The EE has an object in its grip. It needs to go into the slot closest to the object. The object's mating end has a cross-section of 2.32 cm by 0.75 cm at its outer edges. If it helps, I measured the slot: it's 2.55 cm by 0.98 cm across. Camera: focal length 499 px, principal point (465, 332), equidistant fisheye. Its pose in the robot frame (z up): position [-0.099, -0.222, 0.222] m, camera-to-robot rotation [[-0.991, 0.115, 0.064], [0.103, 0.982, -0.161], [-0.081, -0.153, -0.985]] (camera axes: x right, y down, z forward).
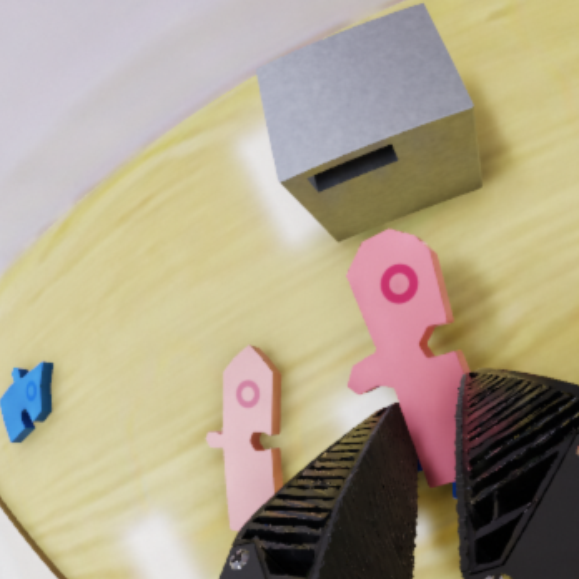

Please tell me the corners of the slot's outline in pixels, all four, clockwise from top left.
(306, 178), (391, 143), (398, 160), (318, 192)

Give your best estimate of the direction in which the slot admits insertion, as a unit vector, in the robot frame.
[0.24, -0.97, 0.00]

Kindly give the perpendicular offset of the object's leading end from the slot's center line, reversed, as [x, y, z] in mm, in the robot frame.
[1.8, 0.4, -1.7]

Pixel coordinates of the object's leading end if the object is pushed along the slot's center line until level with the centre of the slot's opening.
(357, 163)

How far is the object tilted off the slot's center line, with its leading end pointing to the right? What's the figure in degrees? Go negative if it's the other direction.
-0.9

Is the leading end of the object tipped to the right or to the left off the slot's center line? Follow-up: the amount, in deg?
left, 0.9°

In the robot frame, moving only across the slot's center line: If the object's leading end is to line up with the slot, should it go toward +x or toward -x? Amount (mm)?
+x, 1.8 mm

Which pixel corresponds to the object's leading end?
(381, 236)

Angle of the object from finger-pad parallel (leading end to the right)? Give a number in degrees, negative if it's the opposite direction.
2.5

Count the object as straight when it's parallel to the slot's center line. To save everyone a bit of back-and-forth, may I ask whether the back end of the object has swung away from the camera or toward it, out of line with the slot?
Away

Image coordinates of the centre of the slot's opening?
(353, 168)

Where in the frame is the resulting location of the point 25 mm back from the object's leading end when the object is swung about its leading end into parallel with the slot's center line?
(410, 324)

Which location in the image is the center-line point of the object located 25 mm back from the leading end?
(412, 325)

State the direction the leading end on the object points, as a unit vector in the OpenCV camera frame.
[-0.34, -0.94, 0.06]

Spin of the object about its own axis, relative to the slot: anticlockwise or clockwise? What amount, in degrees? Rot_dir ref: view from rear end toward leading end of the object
anticlockwise, 10.2°

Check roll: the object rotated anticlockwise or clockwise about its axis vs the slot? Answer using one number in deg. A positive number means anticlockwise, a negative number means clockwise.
10.2
